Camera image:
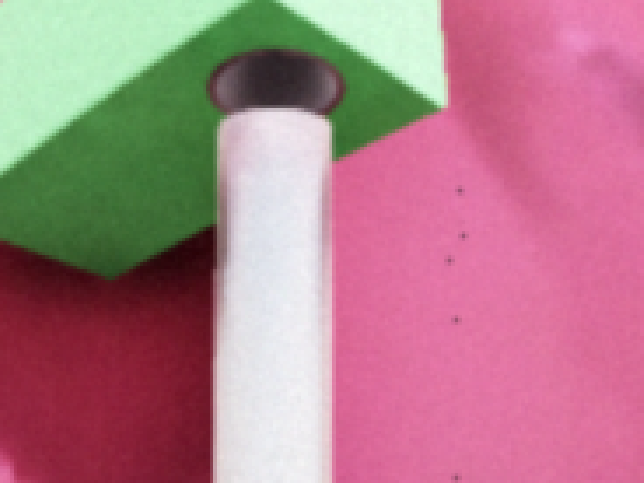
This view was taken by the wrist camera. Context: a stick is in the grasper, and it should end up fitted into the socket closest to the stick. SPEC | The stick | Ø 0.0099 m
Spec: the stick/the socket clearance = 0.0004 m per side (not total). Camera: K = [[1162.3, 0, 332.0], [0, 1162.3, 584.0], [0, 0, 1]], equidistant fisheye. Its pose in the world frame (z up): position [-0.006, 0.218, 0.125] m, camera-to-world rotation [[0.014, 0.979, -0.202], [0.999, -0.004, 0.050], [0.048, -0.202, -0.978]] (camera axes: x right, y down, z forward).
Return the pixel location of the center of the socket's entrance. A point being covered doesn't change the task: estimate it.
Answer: [276, 89]

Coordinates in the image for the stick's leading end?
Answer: [275, 128]

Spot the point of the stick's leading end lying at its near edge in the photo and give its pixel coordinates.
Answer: [275, 108]

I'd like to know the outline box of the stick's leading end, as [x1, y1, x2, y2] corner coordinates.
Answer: [218, 108, 331, 145]

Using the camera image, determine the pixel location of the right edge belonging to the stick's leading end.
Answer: [331, 128]

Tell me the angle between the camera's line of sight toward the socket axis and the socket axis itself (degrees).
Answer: 54°

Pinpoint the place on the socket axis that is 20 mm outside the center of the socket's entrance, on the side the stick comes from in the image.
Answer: [274, 286]

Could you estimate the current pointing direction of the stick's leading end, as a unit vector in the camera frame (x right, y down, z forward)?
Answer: [0.00, -1.00, -0.04]

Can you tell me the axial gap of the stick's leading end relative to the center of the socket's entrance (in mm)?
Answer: 3 mm

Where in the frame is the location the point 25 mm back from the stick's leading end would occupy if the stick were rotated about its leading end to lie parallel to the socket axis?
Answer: [273, 384]

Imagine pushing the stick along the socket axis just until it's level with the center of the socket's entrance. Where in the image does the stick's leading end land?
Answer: [275, 100]

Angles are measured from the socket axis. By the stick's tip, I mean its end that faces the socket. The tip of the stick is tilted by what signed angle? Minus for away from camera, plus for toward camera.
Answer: +14°

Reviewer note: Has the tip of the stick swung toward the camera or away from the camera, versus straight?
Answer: The tip has swung 14° toward the camera.

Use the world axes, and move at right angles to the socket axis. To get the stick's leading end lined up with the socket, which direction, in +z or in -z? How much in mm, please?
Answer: +z, 2 mm

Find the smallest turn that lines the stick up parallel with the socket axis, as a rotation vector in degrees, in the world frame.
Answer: [0, -14, 0]

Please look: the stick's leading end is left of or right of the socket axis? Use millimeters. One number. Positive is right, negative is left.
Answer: 0

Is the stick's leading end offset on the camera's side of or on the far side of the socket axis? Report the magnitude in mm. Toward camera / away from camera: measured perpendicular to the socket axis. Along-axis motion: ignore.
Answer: far side, 2 mm

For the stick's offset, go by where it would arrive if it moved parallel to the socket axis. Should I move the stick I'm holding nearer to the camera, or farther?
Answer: I should move it nearer.

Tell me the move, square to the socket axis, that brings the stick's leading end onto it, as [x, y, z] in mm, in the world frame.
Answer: [0.0, 0.1, 1.7]
